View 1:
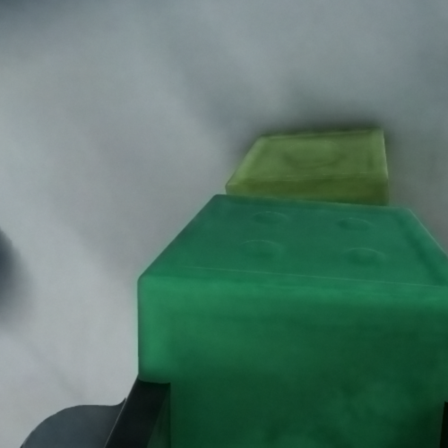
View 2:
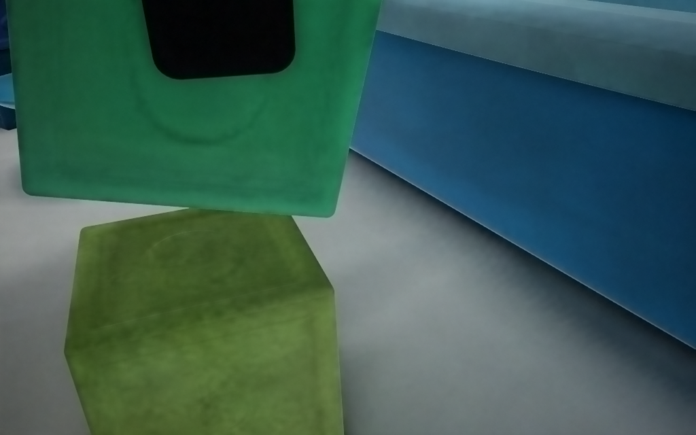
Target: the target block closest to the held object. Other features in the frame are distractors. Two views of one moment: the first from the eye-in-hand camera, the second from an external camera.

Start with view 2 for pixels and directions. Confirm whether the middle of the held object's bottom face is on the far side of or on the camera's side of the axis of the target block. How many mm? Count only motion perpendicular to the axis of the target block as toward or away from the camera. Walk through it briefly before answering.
View 2: leading end at [196, 145], target block at [193, 253]
View 1: leading end at [306, 291], target block at [311, 251]
Let g be the gap along the axis, d the offset away from view 2's camera, and s the offset to the right in view 2
s ≈ 5.0 mm
In view 2 it looks 22.8 mm out along the axis: 0.88 g + 0.48 d - 0.01 s = 22.8
In view 1 it looks 0.8 mm across the axis (right is positive): -0.97 d - 0.24 s = 0.8
Solving: g = 27.1 mm, d = -2.1 mm
So: Camera's side, 2.1 mm
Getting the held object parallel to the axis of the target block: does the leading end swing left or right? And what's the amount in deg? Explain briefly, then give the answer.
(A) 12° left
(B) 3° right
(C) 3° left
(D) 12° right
Leading end at [196, 145]
10 mm back along its center line: [199, 102]
If it were straight, that would be at [188, 100]
The difference has a component of 10.1 px right
At about 4.9 px/mm, that's 10.1 / 4.9 = 2.1 mm
Its rear end leans asin(2.1 / 10) = 12° that way, so its leading end points left
So: D
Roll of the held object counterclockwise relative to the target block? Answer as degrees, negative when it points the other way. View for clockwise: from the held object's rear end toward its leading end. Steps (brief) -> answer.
Across its leading end, its midline runs from [60, 131] to [319, 158]
Matched to the target block, that would run from [57, 140] to [315, 149]
So it's rolled about 10° clockwise
So: -10
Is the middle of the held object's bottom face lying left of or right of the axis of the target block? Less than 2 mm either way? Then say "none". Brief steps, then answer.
Leading end at [196, 145], target block at [193, 253]
Gap along the axis ≈ 27.2 mm
Pushed straight on, it lands at [215, 253]
Its miss has a component of 21.6 px right
Scale that way ≈ 4.32 px/mm
Offset = 21.6 / 4.32 = 5.0 mm
So: Right
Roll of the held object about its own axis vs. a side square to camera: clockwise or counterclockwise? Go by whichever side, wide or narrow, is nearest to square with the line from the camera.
Clockwise
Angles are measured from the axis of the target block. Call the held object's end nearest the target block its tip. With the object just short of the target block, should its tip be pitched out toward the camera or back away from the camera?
Out toward the camera
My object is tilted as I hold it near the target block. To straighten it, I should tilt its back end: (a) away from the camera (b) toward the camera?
a
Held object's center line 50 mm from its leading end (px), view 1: [303, 429]
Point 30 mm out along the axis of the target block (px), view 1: [299, 312]
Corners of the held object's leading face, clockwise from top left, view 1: [213, 192], [413, 206], [392, 384], [208, 369]
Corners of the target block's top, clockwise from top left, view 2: [78, 225], [278, 189], [336, 287], [60, 351]
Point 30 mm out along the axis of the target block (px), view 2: [169, 133]
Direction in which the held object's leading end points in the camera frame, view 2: [-0.19, 0.84, 0.51]
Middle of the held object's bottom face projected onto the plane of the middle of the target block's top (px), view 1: [316, 239]
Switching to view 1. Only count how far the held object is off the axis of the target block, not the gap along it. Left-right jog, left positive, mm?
0.8 mm
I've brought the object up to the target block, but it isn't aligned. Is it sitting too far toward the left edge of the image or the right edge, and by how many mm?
The right edge, 0.8 mm
